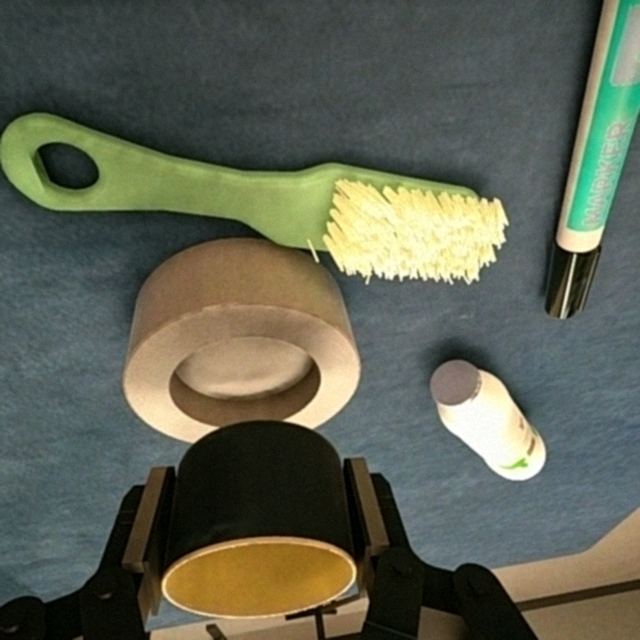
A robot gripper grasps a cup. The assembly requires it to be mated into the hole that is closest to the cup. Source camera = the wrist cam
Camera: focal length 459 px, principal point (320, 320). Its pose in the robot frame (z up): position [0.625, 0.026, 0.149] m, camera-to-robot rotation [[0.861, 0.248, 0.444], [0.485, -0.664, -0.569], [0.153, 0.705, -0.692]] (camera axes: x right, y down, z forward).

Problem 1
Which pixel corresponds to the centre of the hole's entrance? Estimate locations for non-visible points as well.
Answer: (247, 387)
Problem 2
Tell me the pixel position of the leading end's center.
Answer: (261, 461)
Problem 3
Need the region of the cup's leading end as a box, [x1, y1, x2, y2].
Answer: [186, 415, 333, 498]
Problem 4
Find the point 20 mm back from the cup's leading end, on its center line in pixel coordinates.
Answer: (261, 514)
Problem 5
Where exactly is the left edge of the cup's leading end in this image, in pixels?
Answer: (186, 465)
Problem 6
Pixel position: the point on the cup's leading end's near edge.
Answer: (259, 415)
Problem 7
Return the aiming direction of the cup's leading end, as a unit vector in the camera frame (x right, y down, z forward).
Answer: [-0.10, -0.65, 0.75]
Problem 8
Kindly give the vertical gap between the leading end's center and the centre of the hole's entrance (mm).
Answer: 30
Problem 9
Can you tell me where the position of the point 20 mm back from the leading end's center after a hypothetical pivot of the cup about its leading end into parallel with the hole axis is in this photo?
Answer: (265, 516)
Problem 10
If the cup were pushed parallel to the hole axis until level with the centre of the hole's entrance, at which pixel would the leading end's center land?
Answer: (256, 393)
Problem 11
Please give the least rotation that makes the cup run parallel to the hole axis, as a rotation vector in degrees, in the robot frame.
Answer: [2, 5, 0]
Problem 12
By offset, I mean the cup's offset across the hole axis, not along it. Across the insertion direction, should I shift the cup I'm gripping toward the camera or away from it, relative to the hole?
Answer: I should shift it toward the camera.
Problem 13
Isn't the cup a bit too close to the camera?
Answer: No
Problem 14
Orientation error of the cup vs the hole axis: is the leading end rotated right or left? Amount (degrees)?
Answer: 4° right
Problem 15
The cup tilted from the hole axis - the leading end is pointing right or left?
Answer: right
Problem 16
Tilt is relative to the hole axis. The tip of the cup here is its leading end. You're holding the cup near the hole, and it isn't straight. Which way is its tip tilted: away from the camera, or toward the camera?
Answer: away
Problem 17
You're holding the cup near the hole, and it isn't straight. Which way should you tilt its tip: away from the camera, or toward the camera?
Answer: toward
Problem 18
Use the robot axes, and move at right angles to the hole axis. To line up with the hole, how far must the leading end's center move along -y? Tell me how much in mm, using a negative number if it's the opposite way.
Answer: -3
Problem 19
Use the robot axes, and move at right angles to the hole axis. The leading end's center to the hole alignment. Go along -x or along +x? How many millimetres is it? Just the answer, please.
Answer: 5 mm -x
